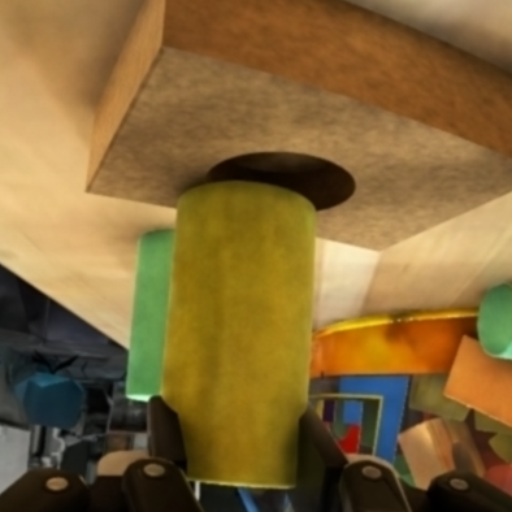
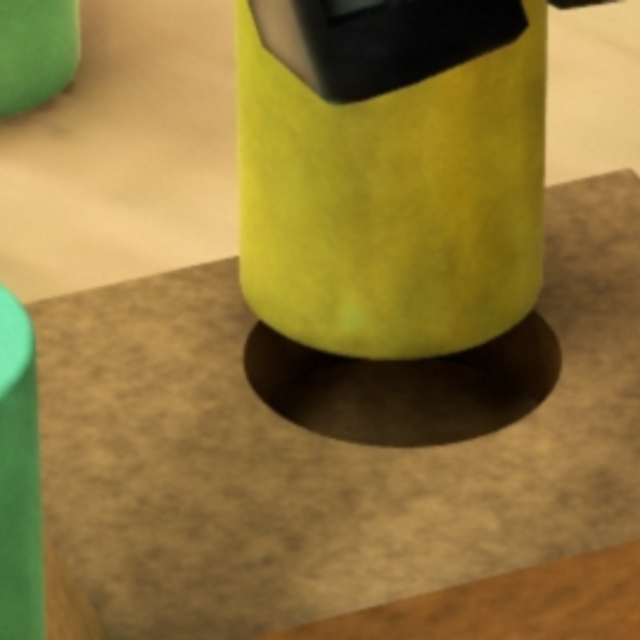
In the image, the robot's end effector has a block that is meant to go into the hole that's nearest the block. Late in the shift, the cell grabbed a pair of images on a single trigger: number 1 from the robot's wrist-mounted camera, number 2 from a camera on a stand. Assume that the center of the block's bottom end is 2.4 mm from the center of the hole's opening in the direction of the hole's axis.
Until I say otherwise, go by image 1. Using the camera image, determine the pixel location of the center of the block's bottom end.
x=246, y=206

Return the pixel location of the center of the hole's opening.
x=280, y=185

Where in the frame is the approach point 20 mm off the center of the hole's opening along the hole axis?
x=278, y=258

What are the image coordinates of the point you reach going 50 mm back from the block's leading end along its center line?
x=234, y=389

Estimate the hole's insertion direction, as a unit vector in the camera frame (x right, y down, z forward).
[0.08, -0.99, 0.15]

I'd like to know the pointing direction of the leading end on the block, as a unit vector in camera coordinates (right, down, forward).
[0.10, -0.99, 0.13]

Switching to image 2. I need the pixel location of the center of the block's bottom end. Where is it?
x=391, y=283

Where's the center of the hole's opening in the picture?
x=402, y=357

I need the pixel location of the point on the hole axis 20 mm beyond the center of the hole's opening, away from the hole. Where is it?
x=404, y=220

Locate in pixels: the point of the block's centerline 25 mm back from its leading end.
x=392, y=110

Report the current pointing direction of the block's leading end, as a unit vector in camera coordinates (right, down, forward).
[-0.01, 0.85, 0.53]

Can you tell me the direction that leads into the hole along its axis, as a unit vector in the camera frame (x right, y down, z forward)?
[-0.01, 0.83, 0.55]

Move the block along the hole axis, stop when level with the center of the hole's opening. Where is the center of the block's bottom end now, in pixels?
x=391, y=299

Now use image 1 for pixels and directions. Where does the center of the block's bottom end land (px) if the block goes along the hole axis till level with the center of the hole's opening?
x=247, y=199

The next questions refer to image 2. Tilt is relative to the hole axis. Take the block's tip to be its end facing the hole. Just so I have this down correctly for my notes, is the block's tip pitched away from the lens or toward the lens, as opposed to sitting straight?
Toward

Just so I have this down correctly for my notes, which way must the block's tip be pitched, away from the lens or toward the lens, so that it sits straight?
Away

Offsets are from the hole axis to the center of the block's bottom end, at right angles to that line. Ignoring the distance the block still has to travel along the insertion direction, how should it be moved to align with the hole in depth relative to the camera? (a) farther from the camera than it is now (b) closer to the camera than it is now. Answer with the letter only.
b

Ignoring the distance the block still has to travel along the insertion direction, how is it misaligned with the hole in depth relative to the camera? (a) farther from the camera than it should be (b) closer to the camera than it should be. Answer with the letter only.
a

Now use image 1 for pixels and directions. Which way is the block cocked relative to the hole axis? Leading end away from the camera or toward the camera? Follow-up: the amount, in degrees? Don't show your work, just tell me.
toward, 1°
